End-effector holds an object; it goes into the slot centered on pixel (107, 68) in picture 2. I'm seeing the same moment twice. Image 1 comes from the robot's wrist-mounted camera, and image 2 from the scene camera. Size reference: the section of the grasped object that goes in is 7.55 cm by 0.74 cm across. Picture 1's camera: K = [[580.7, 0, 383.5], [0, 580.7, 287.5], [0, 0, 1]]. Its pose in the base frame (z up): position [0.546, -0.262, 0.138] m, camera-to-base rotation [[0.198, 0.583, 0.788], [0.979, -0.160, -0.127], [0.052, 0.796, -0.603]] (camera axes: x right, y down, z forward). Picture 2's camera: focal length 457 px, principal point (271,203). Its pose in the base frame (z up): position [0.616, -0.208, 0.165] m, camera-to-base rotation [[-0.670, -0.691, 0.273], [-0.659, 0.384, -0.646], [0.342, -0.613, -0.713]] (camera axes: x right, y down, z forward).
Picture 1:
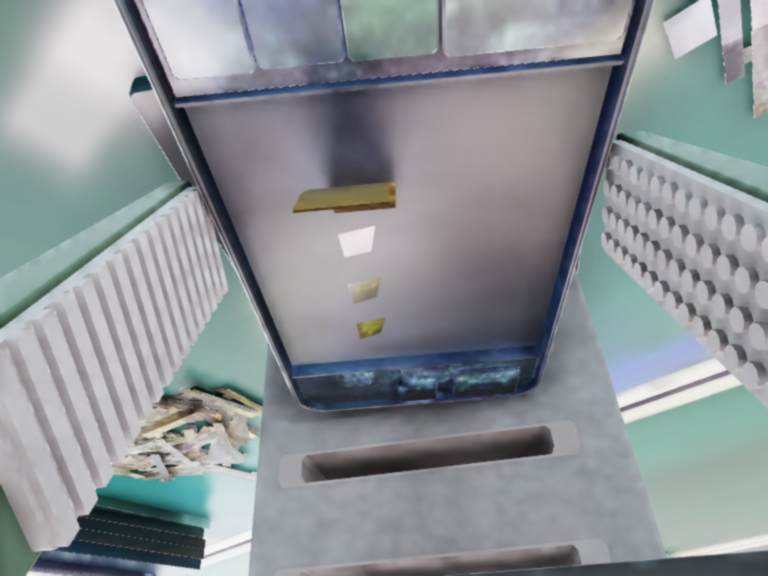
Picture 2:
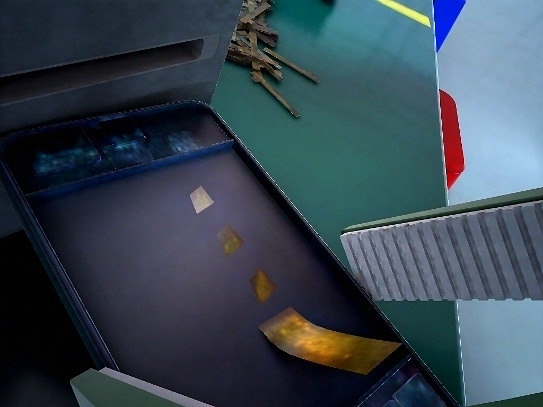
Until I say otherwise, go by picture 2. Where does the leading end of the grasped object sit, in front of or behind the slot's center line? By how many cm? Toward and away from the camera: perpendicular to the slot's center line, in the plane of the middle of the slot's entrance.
behind, 1.44 cm

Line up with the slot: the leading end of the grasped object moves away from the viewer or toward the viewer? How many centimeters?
toward, 1.44 cm

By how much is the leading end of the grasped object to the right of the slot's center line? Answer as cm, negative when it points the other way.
-1.08

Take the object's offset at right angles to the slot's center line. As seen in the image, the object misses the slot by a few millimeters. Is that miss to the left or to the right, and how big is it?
To the left, 10.8 mm

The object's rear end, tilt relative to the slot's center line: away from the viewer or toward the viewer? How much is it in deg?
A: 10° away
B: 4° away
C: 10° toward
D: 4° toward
D

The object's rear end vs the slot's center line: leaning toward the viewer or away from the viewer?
toward

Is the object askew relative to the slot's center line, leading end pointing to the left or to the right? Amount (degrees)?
right, 5°

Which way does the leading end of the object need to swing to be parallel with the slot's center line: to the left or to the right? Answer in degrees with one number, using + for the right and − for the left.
-5

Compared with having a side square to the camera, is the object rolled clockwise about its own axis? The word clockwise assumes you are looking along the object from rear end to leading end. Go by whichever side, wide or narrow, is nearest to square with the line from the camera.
yes
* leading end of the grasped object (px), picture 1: (417,395)
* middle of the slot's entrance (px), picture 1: (423,454)
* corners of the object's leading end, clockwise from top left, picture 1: (313,393), (520,376), (524,397), (313,414)
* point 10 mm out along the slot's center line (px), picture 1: (418,442)
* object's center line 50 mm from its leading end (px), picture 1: (411,305)
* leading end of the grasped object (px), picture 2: (108,119)
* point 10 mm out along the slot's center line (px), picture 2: (126,88)
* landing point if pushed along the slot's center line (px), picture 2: (102,112)
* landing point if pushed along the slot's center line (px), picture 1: (419,400)
